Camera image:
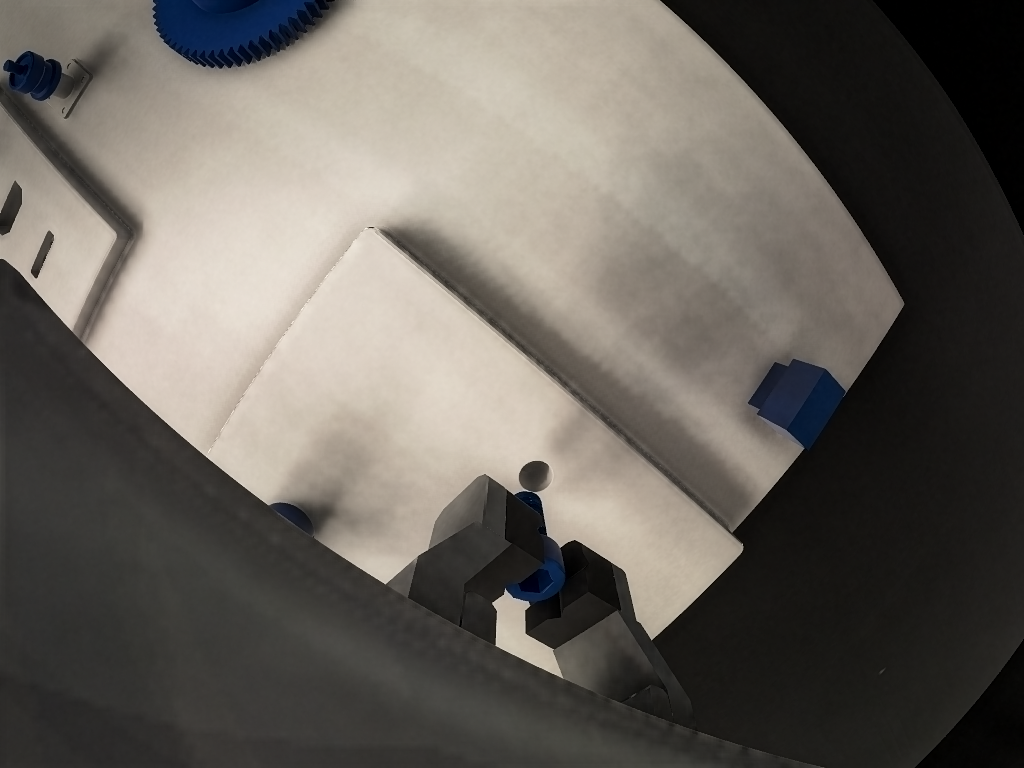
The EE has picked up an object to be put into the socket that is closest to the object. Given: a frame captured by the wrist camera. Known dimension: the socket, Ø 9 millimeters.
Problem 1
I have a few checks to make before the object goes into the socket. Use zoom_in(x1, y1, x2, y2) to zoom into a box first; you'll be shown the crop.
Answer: zoom_in(450, 430, 580, 560)
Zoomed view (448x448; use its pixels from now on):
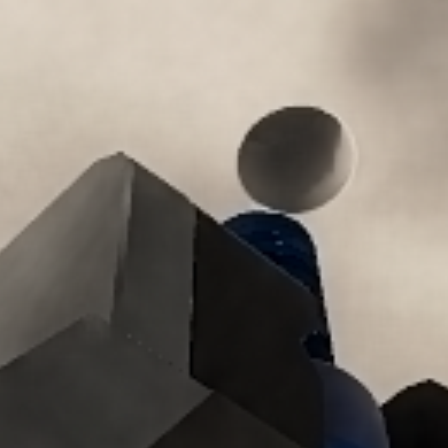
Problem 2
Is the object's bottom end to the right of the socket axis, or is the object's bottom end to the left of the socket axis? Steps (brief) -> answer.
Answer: Leading end at (258, 253), socket at (296, 160)
Gap along the axis ≈ 11.6 mm
Pushed straight in, it lands at (240, 186)
Its miss has a component of 61.5 px left
Scale that way ≈ 12.86 px/mm
Offset = 61.5 / 12.86 = 4.8 mm
Answer: Left
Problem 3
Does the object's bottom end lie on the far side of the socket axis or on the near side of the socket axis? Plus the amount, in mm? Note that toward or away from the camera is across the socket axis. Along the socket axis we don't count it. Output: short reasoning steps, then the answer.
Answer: Leading end at (258, 253), socket at (296, 160)
Gap along the axis ≈ 11.6 mm
Pushed straight in, it lands at (240, 186)
Its miss has a component of 7.4 px to the far side
Scale that way ≈ 11.56 px/mm
Offset = 7.4 / 11.56 = 0.6 mm
Answer: 0.6 mm to the far side
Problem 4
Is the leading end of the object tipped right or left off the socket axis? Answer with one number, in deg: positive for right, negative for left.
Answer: 5
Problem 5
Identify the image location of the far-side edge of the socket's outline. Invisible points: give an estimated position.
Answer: (312, 210)
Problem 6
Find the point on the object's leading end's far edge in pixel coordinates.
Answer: (274, 297)
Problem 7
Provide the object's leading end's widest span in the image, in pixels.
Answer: 113
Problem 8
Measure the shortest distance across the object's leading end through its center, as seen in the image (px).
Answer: 92
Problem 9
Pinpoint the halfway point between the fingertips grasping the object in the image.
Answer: (285, 372)
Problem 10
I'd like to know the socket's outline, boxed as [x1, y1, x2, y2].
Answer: [239, 107, 353, 212]
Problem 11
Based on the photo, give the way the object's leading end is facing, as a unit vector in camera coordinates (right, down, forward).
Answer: [-0.04, -0.34, 0.94]
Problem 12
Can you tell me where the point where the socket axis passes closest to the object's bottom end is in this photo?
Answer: (320, 225)
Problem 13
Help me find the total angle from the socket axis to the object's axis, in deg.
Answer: 8
